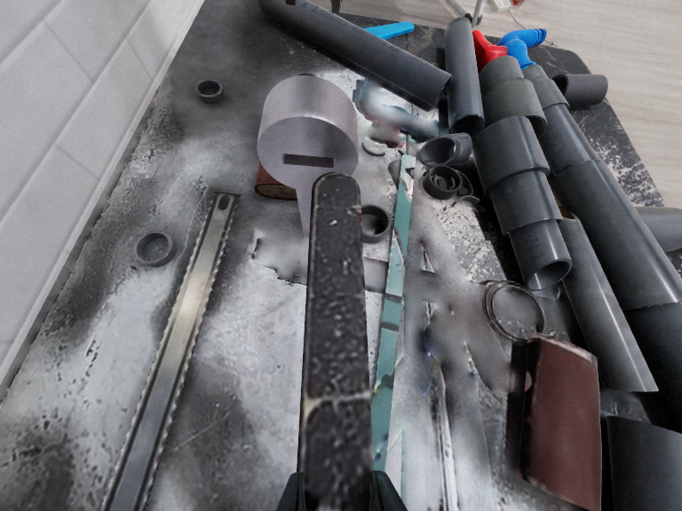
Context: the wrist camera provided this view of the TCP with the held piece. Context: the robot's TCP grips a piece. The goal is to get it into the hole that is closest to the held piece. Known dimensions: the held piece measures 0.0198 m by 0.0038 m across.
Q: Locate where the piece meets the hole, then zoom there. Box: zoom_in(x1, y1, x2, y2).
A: zoom_in(230, 130, 440, 340)
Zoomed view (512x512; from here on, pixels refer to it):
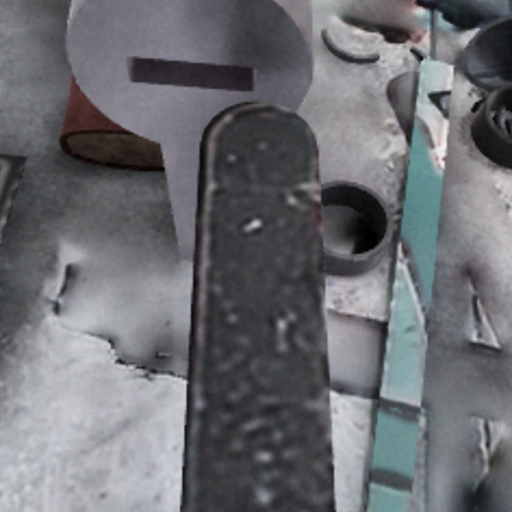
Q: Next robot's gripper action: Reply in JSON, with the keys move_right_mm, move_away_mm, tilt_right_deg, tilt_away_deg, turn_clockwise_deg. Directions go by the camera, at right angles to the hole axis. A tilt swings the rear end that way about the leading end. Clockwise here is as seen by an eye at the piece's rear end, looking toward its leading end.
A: {"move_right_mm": -11.8, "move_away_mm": -2.3, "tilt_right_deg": 0, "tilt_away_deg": 2, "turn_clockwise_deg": 3}
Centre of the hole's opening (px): (192, 75)
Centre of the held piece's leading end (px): (259, 107)
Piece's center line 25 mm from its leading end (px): (258, 230)
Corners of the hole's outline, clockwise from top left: (125, 56), (257, 67), (254, 92), (129, 82)
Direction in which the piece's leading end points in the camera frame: [-0.01, -0.92, 0.40]
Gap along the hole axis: 3.9 mm
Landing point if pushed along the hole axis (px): (259, 89)
